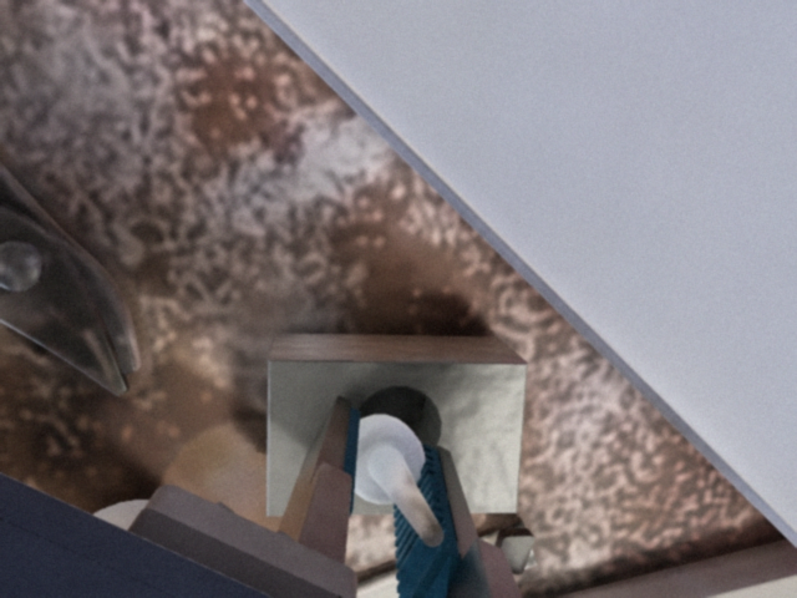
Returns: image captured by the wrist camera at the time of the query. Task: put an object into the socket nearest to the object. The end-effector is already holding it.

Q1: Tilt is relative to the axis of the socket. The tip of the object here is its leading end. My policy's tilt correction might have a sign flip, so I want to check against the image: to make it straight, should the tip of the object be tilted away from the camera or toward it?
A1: The tip should be tilted toward the camera.

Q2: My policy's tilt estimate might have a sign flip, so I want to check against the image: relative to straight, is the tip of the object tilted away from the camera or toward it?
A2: The tip is tilted away from the camera.

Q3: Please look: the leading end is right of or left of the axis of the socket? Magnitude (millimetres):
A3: Left, 6.2 mm

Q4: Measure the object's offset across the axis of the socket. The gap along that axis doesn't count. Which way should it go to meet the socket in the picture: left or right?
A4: Right

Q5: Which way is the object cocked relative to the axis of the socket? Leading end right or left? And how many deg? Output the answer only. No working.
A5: Left, 5.0°

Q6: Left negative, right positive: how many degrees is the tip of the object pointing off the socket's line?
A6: -5.0°

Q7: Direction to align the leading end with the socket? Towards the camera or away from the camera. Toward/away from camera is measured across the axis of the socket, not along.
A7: Towards

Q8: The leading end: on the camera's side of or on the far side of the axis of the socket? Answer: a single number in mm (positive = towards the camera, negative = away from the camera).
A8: -3.9

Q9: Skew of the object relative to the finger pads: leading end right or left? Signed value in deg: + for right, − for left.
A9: 1.0
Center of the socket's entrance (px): [397, 428]
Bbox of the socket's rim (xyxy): [353, 386, 441, 470]
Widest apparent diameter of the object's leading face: 79 px
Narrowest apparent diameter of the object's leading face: 76 px
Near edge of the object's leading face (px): [368, 415]
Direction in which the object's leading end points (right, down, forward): [-0.14, 0.06, 0.99]
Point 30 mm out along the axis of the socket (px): [413, 479]
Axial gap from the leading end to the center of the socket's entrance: 2.3 mm
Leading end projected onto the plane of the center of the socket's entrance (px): [377, 449]
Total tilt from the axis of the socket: 12.7°
